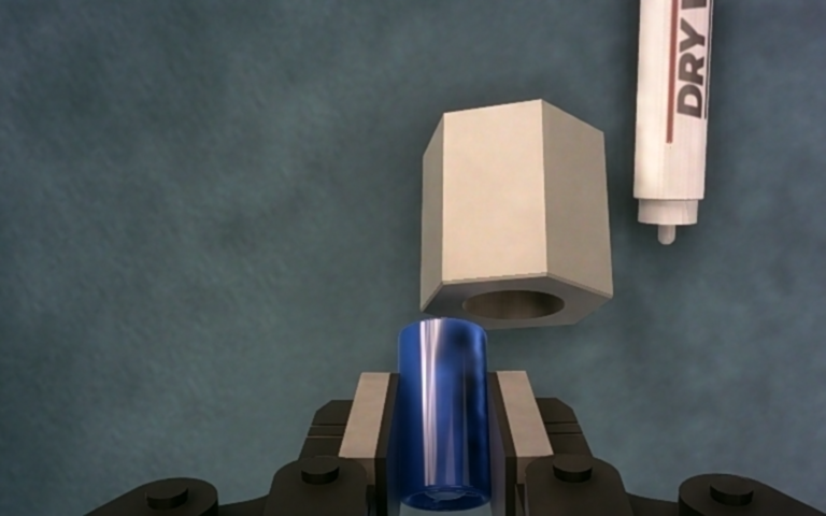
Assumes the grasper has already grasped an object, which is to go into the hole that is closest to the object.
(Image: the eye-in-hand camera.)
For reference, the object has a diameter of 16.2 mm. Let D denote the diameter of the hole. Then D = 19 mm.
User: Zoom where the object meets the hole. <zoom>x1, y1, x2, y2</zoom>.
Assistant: <zoom>290, 106, 700, 516</zoom>
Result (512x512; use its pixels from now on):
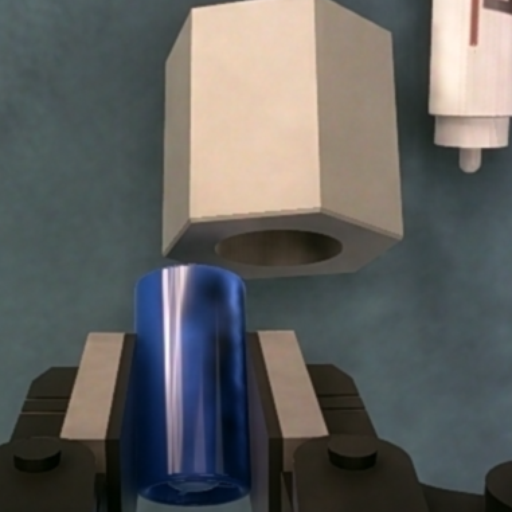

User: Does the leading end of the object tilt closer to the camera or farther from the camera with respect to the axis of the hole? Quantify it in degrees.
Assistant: Farther, 10 deg

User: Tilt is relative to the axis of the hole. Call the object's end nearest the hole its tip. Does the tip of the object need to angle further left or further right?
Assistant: Further right

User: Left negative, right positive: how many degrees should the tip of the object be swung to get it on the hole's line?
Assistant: 2°

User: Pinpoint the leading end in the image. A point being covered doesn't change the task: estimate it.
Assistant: (189, 287)

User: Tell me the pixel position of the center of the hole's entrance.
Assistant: (278, 249)

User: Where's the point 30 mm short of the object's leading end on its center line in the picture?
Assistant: (194, 492)

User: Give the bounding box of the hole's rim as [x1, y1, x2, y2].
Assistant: [215, 229, 343, 266]

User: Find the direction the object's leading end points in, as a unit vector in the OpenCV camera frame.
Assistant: [0.00, -0.87, 0.50]

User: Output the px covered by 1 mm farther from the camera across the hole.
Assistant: 1.9

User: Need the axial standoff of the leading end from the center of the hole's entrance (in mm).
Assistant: 6.1 mm

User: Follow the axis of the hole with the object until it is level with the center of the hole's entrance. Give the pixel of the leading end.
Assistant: (190, 248)

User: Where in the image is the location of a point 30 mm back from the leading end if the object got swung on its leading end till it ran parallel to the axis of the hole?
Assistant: (187, 498)
